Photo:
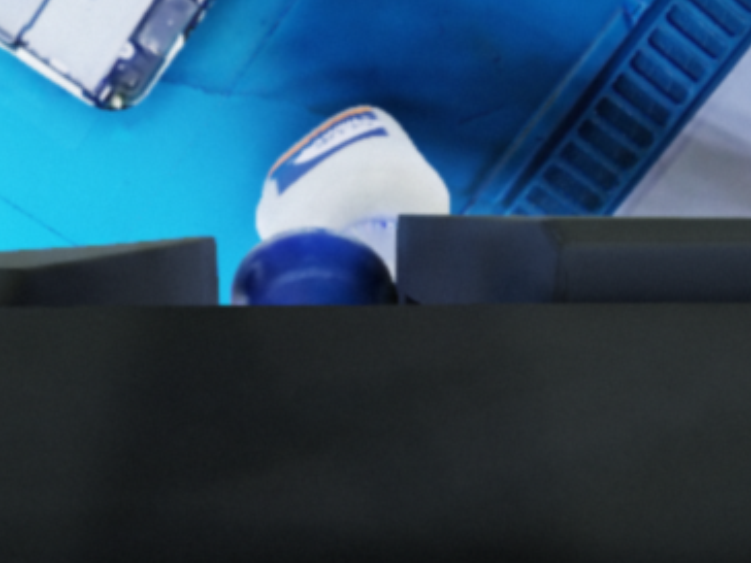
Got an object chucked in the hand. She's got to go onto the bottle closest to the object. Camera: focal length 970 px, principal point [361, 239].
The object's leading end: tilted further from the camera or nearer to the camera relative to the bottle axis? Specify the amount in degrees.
0.2° nearer
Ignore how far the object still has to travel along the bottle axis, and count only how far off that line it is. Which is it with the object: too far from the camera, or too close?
Too close to the camera, 4.1 mm.
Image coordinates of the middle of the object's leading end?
[313, 297]
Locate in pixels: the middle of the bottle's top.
[383, 262]
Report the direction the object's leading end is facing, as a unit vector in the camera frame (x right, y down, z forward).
[-0.10, -0.28, 0.95]
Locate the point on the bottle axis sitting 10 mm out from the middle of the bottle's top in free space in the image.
[390, 282]
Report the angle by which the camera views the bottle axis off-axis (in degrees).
18.8
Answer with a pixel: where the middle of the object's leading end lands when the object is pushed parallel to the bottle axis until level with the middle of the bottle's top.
[308, 254]
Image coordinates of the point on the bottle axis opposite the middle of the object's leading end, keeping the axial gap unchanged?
[398, 306]
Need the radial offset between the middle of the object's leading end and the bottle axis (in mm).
12.1
